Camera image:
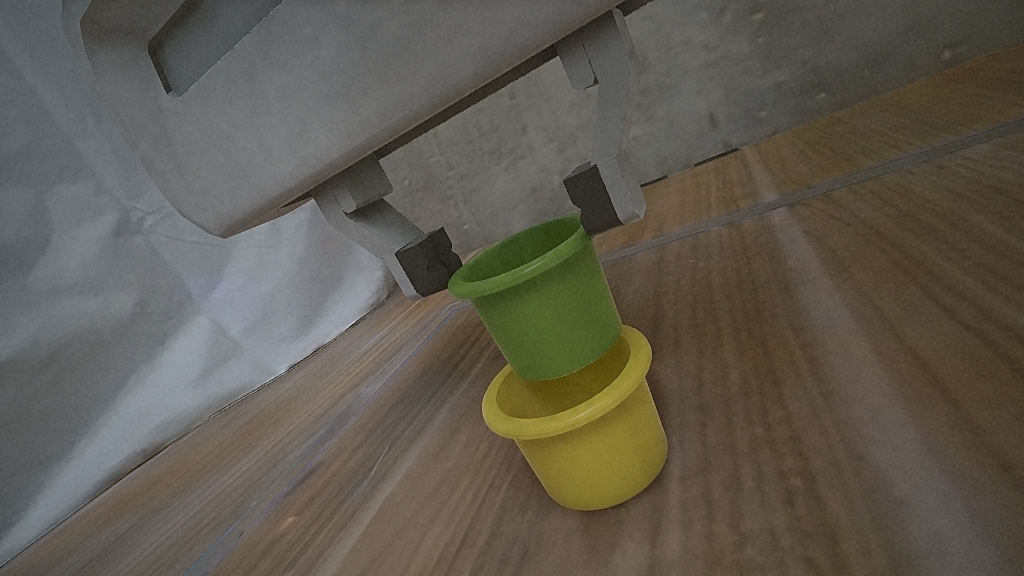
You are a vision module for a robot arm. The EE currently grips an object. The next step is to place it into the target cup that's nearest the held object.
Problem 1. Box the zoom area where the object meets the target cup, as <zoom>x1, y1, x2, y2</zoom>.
<zoom>420, 140, 700, 420</zoom>
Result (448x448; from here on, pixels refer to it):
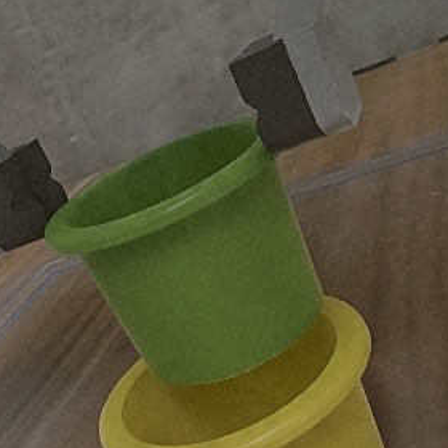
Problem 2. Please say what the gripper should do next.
Move the object 5 mm left and 12 mm towards the camera. Then guide it straight in.
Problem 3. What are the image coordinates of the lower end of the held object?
(233, 327)
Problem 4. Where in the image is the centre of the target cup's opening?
(224, 366)
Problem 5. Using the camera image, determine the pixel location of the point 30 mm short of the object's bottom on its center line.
(173, 201)
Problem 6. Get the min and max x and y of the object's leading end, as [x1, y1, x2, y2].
[148, 276, 324, 386]
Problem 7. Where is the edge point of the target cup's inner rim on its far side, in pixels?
(206, 324)
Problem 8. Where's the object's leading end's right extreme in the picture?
(319, 286)
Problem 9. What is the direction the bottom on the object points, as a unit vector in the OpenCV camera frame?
[0.43, 0.86, 0.29]
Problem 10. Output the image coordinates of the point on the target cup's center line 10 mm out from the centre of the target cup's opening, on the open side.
(203, 323)
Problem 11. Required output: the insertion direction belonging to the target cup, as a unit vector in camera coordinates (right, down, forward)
[0.42, 0.87, 0.26]
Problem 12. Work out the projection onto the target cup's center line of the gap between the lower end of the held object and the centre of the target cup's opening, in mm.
1 mm
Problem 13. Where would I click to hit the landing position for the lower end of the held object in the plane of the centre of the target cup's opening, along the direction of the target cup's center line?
(235, 332)
